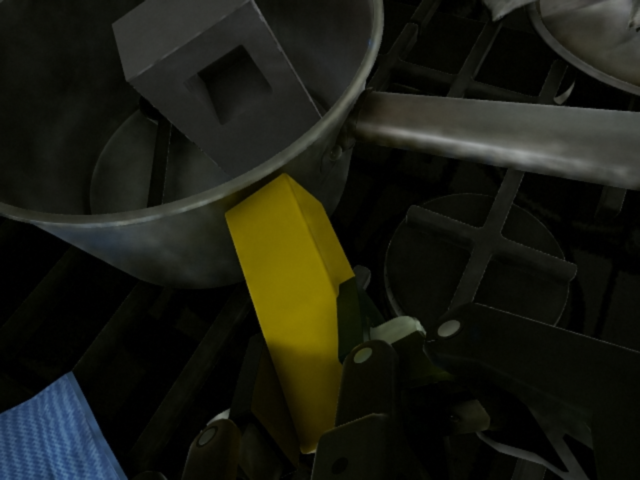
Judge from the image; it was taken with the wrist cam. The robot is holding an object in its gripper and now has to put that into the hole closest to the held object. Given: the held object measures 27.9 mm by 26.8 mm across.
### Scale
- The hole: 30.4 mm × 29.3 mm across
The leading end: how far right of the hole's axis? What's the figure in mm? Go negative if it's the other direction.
-2.4
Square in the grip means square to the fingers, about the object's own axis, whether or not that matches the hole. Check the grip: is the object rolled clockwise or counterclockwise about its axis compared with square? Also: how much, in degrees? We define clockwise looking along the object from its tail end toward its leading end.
3 degrees counterclockwise
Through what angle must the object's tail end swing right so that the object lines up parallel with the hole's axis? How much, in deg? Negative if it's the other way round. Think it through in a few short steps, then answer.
Leading end at [274, 207]
50 mm back along its center line: [322, 329]
If it were straight, that would be at [325, 328]
The difference has a component of 2.2 px left
At about 3.2 px/mm, that's 2.2 / 3.2 = 0.7 mm
Its tail end leans asin(0.7 / 50) = 1° that way, so its leading end points right
So: 1
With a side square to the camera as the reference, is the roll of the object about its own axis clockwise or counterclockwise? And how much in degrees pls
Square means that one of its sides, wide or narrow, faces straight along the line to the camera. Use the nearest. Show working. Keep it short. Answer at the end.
Across its leading end, its midline runs from [246, 226] to [304, 187]
Square to the camera, that would run from [240, 220] to [308, 194]
So it's rolled about 21° counterclockwise
So: 21 degrees counterclockwise
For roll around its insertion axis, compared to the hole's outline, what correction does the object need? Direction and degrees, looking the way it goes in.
Clockwise 6°
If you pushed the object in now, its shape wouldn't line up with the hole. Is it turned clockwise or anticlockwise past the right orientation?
It's turned anticlockwise past it.
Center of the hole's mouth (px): [230, 87]
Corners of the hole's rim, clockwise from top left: [181, 82], [241, 43], [275, 92], [221, 125]
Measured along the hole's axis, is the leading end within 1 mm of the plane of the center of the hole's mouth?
No
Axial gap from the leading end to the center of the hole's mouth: 65.5 mm
